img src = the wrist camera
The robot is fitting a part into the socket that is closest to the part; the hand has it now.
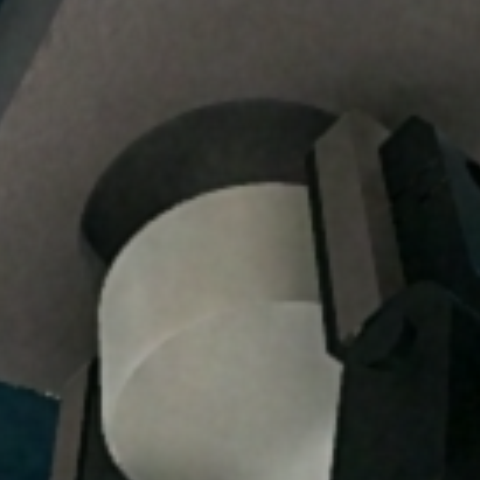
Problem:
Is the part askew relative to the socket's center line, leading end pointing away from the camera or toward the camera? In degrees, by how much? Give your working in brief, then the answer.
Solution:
If it were straight, the part would be seen about 43° from end-on
It's seen about 42° from end-on
Its rear end leans 43 - 42 = 1° toward the camera, so its leading end points away from the camera
Answer: Away, 1°

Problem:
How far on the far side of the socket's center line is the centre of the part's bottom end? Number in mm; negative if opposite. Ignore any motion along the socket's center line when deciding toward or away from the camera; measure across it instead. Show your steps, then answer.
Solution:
Leading end at (259, 313), socket at (243, 239)
Gap along the axis ≈ 10.6 mm
Pushed straight in, it lands at (246, 253)
Its miss has a component of 14.1 px away from the camera
Scale that way ≈ 6.54 px/mm
Offset = 14.1 / 6.54 = 2.2 mm
Answer: 2.2

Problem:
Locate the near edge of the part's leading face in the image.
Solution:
(231, 187)

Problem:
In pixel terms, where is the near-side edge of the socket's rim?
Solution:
(213, 103)

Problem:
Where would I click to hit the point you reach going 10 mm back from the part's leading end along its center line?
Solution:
(268, 375)

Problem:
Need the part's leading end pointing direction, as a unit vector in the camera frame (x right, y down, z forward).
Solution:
[-0.09, -0.69, 0.72]
